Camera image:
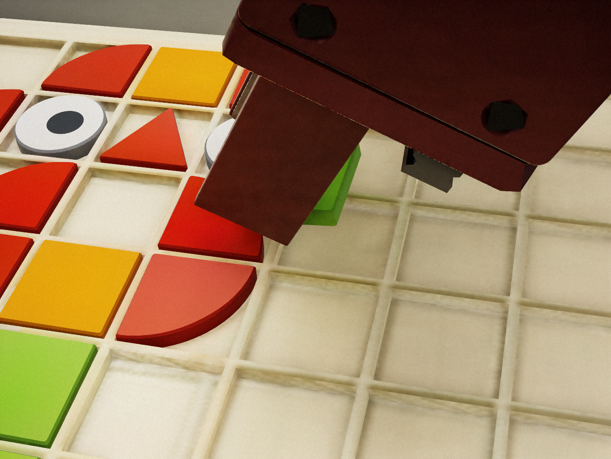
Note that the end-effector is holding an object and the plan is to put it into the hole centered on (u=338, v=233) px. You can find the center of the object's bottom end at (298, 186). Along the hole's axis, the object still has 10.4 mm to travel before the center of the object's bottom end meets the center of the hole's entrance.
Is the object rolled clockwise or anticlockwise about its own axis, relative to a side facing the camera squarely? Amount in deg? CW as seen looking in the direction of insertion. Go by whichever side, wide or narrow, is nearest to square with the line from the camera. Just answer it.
clockwise, 26 degrees

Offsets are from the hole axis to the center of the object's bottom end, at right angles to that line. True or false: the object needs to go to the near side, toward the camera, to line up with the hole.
True

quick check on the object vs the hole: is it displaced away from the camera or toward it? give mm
away from the camera, 6 mm

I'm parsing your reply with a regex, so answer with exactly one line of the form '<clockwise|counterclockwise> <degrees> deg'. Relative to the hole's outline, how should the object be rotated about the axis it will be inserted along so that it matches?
counterclockwise 2 deg

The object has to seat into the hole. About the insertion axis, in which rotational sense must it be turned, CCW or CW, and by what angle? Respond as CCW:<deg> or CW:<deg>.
CCW:2

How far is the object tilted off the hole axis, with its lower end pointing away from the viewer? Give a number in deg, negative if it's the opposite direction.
-2
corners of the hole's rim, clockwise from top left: (298, 191), (401, 203), (383, 280), (272, 264)
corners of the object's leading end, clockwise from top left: (263, 151), (361, 153), (336, 226), (231, 221)
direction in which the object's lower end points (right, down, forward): [0.20, 0.72, 0.67]
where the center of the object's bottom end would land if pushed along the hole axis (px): (300, 217)
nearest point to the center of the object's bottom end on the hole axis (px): (337, 202)
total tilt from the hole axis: 9 degrees
